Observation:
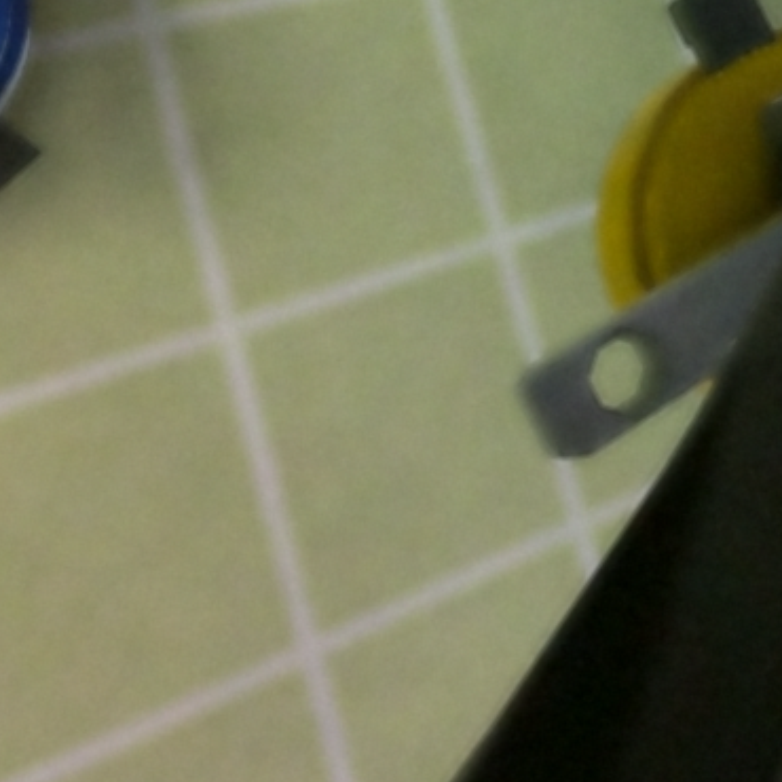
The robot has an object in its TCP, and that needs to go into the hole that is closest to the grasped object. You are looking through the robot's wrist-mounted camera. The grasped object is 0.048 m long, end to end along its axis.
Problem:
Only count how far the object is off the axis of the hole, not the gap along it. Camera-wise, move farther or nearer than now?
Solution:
Nearer

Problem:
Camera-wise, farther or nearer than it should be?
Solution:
Farther
